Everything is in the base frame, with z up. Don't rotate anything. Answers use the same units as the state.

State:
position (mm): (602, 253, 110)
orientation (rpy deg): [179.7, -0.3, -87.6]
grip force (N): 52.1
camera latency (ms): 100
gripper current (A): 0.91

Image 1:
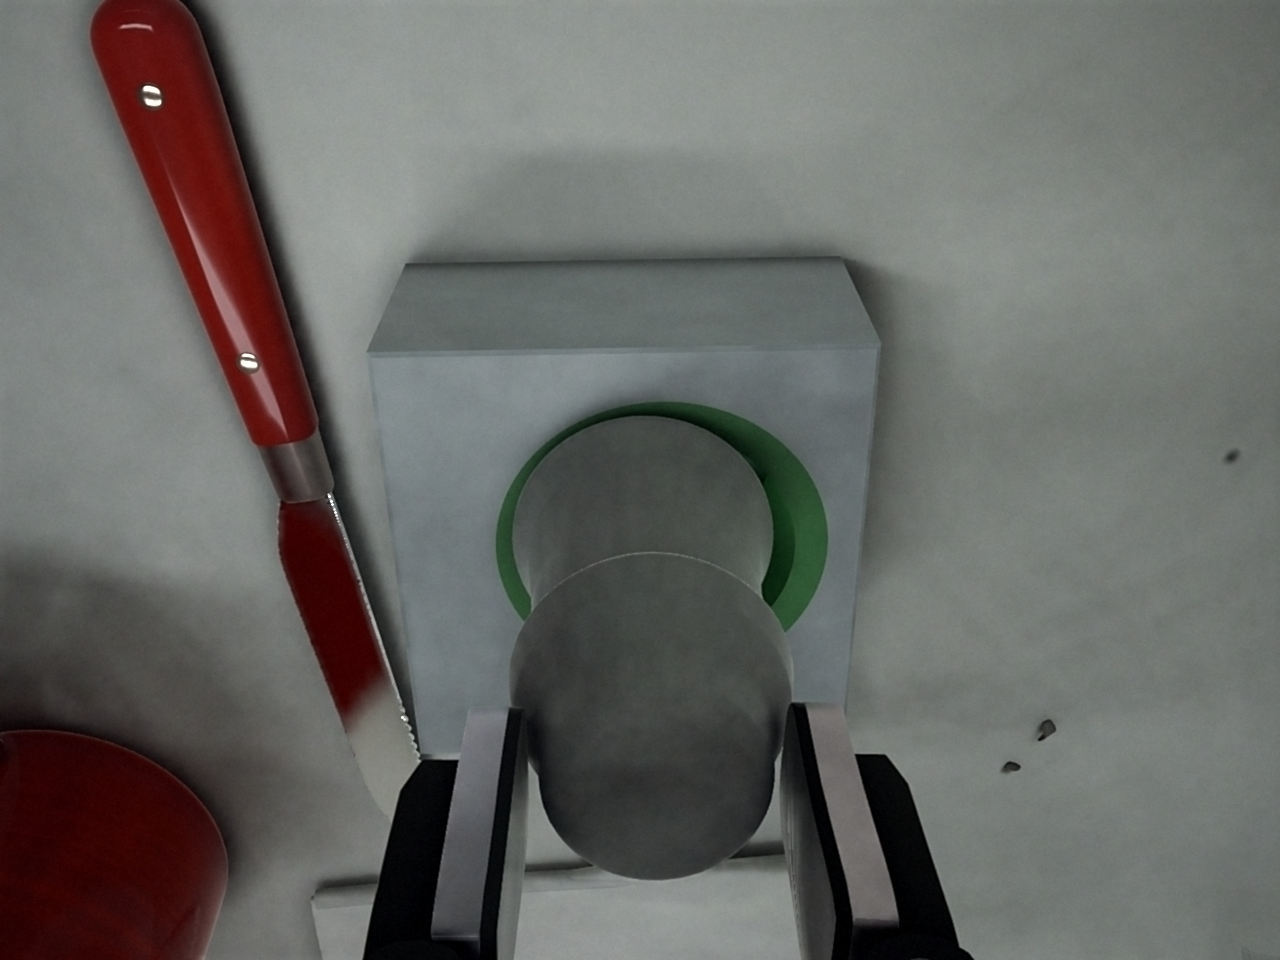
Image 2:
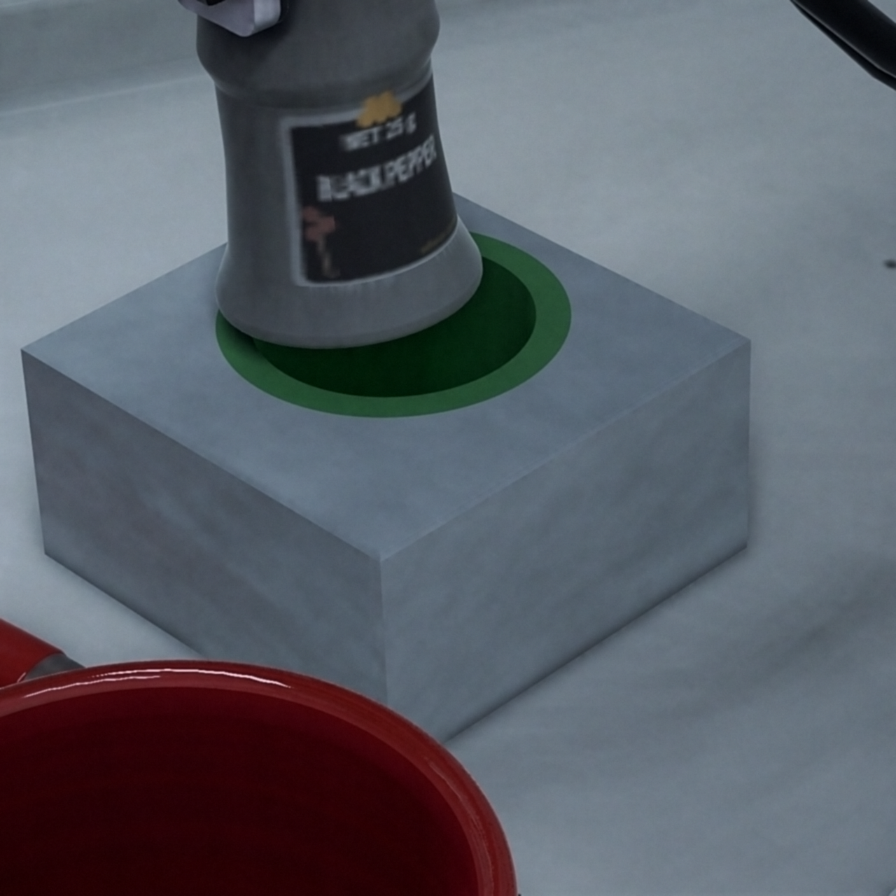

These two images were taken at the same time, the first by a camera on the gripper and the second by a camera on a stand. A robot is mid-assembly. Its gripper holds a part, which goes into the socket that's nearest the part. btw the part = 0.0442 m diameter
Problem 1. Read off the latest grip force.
52.1 N
